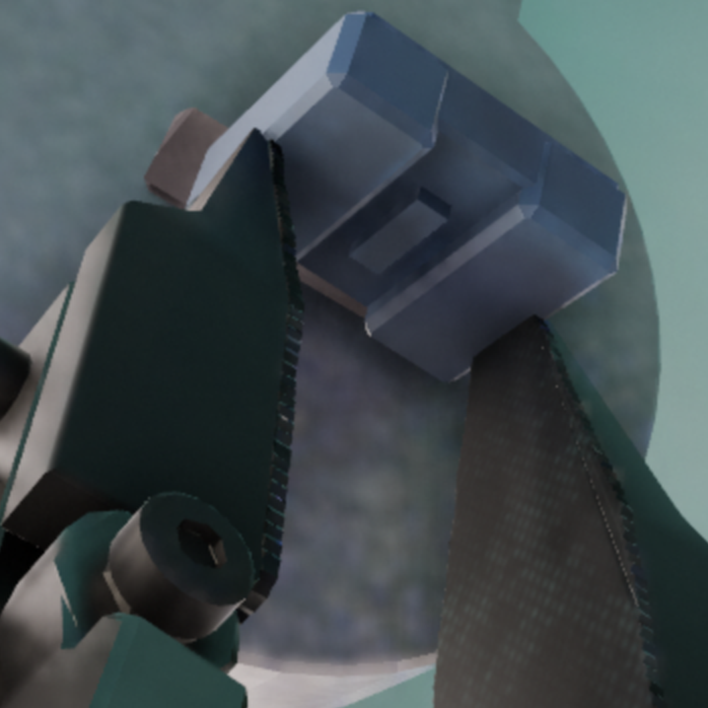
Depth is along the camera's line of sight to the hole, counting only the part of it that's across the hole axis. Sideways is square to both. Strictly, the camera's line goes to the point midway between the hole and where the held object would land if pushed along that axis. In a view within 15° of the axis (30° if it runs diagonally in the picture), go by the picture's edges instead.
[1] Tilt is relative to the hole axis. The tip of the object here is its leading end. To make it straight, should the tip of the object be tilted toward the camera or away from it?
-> The tip should be tilted 9° away from the camera.
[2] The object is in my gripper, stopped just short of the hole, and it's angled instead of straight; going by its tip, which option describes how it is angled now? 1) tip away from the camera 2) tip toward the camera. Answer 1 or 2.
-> 2
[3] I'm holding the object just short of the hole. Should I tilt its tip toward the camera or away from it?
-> Away from the camera.
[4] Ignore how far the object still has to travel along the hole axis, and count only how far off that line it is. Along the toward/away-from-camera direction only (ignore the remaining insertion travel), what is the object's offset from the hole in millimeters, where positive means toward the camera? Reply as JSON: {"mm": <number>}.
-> {"mm": 3.4}
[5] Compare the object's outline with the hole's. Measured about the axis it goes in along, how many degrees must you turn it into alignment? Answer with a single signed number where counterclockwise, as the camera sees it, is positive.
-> -2 degrees
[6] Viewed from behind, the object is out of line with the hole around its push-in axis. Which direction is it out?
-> Counterclockwise
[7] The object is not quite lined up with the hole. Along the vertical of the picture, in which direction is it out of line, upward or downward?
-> Downward
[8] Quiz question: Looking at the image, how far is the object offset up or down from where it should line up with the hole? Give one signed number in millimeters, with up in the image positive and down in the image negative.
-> -4.3 mm
